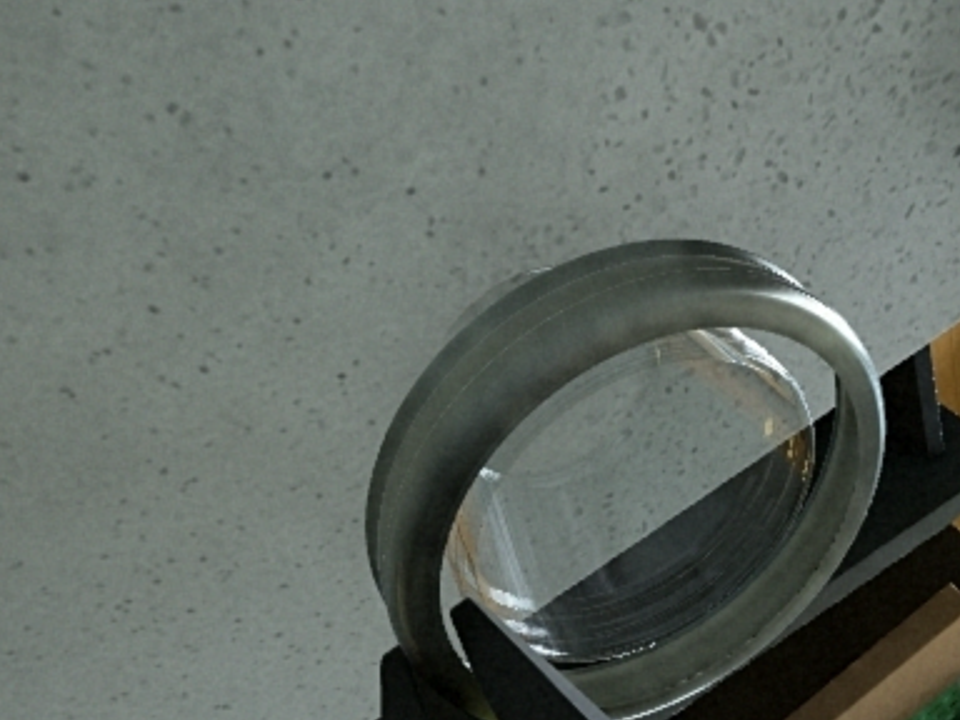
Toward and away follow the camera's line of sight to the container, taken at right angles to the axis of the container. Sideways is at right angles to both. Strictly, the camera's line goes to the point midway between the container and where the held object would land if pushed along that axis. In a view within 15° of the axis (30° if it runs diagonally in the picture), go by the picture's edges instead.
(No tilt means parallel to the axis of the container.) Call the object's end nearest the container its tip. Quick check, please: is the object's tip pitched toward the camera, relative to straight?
No
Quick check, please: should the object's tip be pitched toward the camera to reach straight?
Yes
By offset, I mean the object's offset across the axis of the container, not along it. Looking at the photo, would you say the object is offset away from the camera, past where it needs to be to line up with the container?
No
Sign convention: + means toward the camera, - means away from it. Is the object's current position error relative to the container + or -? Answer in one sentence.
The error is +.
